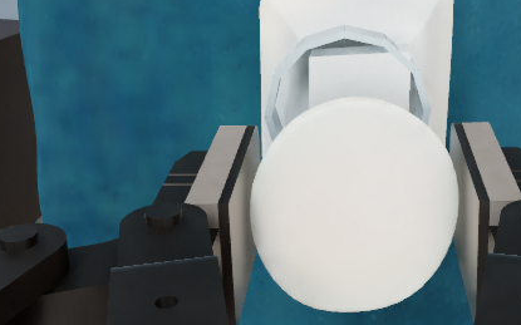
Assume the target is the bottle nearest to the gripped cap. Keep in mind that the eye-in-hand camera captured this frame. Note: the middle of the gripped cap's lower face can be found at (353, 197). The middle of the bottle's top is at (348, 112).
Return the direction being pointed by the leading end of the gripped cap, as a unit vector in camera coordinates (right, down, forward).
[0.00, -0.03, 1.00]
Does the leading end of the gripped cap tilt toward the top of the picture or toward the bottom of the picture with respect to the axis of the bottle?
down
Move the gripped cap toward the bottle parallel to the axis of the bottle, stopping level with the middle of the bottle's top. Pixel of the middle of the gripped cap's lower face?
(352, 180)
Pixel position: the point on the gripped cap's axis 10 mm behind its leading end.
(354, 207)
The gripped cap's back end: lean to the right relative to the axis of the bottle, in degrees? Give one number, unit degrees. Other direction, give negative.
-1
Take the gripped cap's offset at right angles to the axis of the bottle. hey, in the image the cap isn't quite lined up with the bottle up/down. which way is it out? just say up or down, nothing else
down
